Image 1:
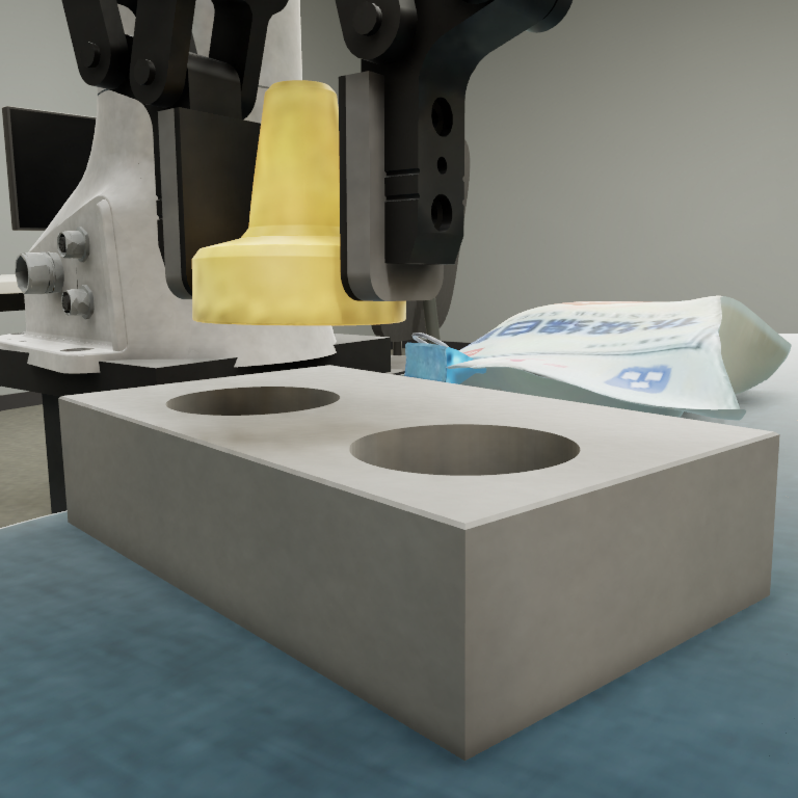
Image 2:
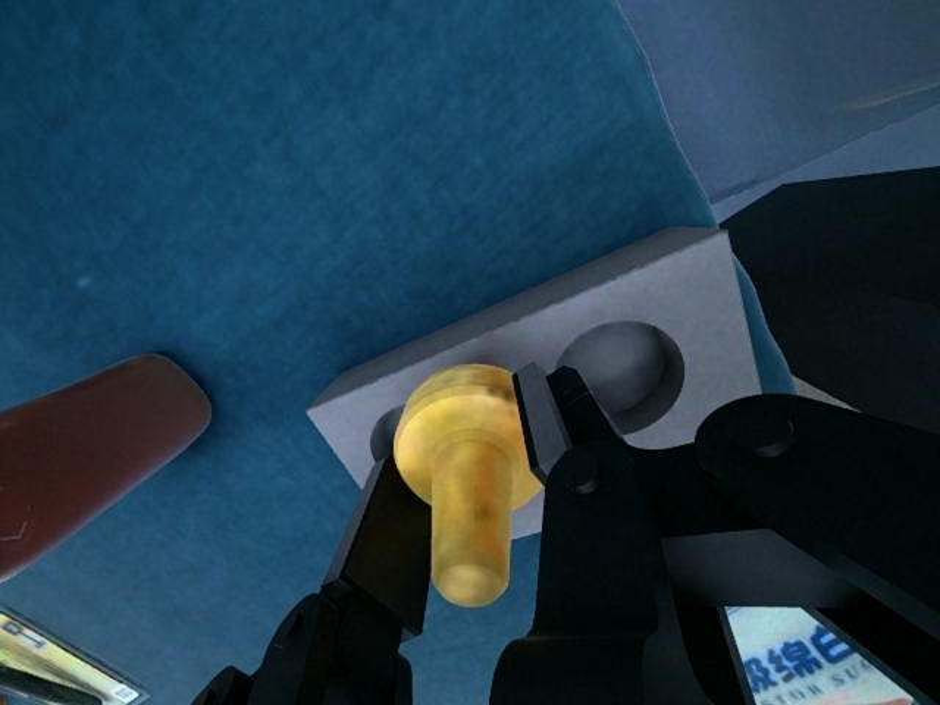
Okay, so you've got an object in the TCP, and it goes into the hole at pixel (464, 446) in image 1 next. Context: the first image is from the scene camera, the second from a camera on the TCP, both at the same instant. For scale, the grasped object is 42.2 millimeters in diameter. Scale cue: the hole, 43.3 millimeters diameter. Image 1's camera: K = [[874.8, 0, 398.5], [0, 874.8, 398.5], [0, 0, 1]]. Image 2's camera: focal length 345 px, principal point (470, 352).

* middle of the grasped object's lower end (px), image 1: (300, 322)
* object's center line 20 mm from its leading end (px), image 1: (297, 219)
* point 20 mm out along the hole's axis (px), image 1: (464, 340)
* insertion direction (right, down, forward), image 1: [0.01, 0.99, 0.17]
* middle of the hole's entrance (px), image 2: (425, 451)
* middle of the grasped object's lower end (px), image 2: (475, 427)
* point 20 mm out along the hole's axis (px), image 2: (413, 489)
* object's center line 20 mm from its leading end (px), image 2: (471, 475)
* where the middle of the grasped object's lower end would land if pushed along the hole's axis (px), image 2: (478, 391)
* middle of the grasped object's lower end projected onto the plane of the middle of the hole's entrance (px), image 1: (304, 434)
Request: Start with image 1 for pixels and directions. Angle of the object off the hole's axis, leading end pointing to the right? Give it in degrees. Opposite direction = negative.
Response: 0
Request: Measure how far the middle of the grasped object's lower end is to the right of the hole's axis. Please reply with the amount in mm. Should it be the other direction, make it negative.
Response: -31.2
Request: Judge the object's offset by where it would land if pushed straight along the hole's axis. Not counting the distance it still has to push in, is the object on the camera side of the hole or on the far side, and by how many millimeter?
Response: On the far side, 13.3 mm.
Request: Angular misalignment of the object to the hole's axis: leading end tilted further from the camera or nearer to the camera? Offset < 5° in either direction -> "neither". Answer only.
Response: neither
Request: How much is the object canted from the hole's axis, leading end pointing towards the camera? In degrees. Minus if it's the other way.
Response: 1
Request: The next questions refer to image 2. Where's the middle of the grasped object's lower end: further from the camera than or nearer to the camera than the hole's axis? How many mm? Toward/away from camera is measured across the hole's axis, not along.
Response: nearer, 30.7 mm
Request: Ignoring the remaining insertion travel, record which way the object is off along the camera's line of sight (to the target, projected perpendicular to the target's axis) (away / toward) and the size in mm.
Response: Toward, 30.7 mm
